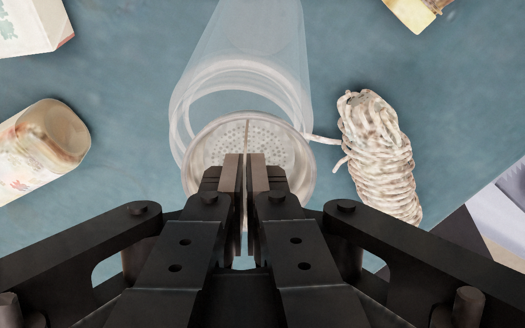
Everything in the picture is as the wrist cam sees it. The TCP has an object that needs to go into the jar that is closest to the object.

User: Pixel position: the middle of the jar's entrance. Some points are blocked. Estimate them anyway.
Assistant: (236, 146)

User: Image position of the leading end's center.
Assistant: (249, 159)

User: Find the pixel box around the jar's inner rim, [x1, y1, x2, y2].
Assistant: [174, 90, 298, 195]

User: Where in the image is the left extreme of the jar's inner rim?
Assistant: (173, 136)

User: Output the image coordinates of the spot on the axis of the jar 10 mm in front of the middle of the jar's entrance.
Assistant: (233, 160)

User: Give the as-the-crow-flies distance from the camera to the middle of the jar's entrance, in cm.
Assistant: 18.2 cm

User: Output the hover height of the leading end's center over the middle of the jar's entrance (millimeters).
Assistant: 8

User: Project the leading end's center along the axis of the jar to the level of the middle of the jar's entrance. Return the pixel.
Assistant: (250, 148)

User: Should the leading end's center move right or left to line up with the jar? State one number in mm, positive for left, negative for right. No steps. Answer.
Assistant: 6

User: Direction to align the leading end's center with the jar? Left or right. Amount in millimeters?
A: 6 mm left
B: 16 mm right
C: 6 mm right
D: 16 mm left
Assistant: A

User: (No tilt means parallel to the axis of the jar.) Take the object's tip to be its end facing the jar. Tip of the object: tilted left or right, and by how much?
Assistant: Left by 4°

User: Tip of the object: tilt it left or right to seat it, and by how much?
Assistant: Right by 4°

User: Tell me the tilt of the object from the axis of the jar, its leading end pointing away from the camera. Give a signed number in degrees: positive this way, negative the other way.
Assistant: 8

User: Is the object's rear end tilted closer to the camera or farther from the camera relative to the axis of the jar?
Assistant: Closer
